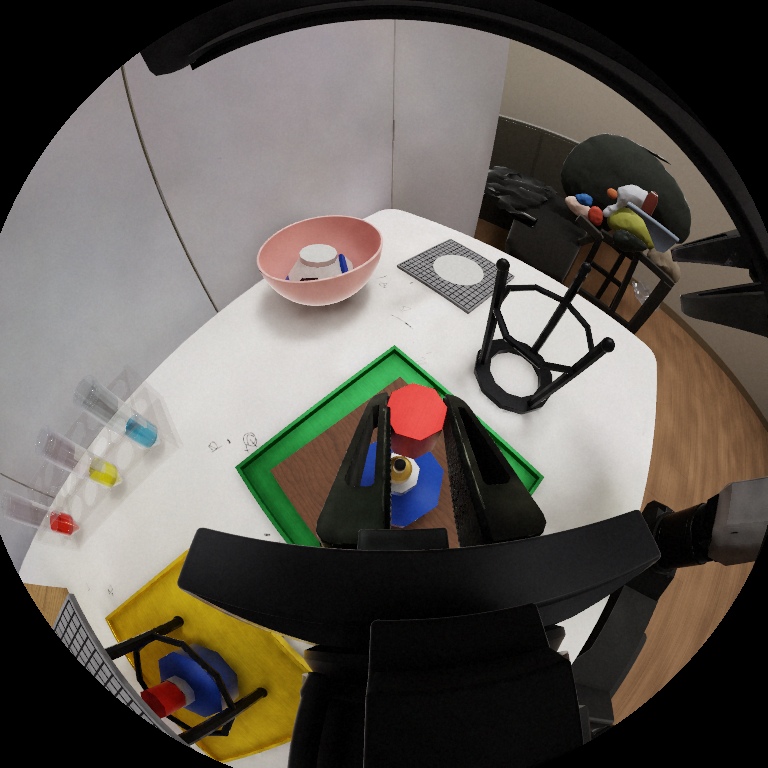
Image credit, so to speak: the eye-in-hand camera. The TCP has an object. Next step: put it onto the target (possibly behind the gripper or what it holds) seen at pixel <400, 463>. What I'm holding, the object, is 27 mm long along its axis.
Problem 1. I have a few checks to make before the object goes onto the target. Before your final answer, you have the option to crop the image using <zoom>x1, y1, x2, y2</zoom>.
<zoom>380, 380, 480, 480</zoom>
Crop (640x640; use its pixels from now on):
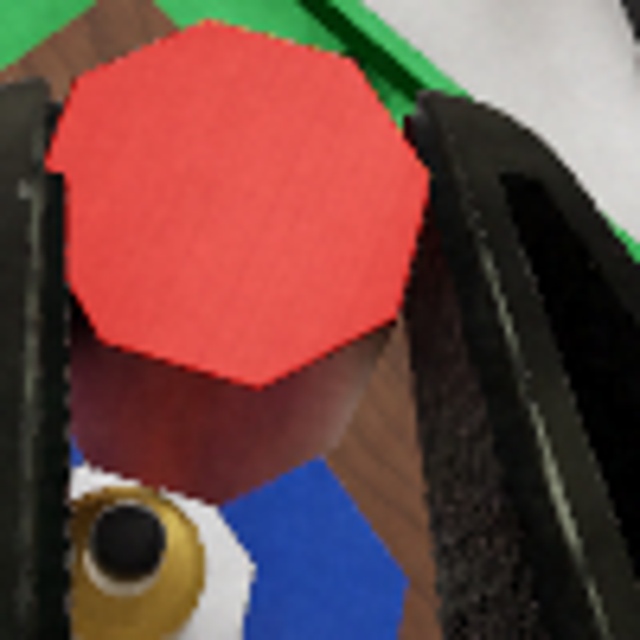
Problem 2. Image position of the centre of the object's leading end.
[199, 345]
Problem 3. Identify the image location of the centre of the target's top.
[129, 536]
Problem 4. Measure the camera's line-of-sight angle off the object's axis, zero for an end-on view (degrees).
21
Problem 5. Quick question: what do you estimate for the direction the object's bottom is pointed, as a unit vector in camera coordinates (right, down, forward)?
[0.01, 0.51, 0.86]
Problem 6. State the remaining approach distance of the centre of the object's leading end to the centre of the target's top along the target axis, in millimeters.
Can't tell exactly from nearly end-on: roughly 22 to 39 mm. A side view would settle it.
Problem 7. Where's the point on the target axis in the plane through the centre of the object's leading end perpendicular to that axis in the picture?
[151, 444]
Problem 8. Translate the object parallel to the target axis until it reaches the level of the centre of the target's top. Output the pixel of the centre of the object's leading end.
[171, 451]
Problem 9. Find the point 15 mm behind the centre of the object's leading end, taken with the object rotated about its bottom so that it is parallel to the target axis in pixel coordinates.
[219, 268]
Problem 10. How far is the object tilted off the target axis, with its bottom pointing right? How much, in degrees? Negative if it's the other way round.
1
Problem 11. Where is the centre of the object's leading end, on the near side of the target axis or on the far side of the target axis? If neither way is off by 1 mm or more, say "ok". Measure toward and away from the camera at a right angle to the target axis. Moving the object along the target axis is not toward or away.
far side
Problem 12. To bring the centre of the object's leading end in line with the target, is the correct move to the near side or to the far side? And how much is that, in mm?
8.5 mm to the near side
